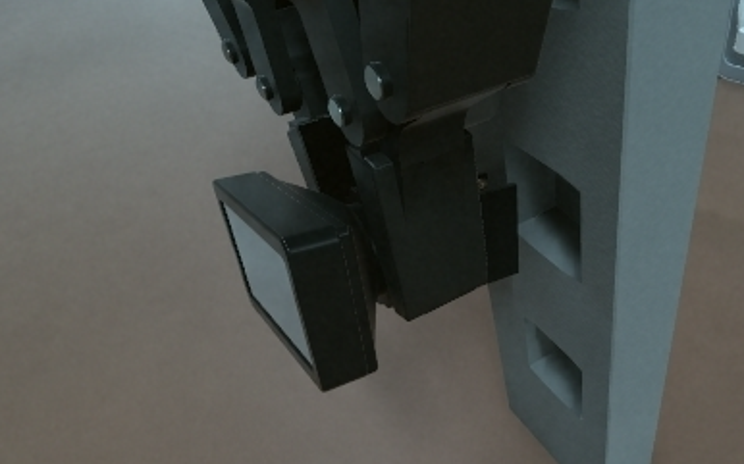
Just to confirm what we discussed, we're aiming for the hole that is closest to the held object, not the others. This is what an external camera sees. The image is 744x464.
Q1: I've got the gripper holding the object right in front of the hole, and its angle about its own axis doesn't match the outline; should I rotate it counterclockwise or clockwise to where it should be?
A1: Rotate it 11° clockwise.
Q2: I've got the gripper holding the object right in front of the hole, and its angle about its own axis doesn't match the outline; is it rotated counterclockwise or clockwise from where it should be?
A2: It's rotated 11° counterclockwise from where it should be.
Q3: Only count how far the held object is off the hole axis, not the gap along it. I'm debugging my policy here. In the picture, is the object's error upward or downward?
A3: Upward
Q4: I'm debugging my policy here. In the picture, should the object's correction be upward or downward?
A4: Downward
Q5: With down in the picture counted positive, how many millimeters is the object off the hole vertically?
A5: -5 mm
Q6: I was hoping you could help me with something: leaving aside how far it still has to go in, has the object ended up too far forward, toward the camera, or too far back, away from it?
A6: back
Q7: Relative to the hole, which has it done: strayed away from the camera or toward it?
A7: away
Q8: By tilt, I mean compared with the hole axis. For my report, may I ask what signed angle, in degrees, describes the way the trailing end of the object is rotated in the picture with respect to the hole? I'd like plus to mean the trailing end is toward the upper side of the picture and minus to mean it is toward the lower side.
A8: +9°
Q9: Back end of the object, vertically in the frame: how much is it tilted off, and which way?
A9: 9°, up
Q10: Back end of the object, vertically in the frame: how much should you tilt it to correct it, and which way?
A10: 9°, down
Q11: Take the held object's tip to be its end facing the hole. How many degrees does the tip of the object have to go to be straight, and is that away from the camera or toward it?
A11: 10°, toward the camera
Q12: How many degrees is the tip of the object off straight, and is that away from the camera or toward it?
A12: 10°, away from the camera
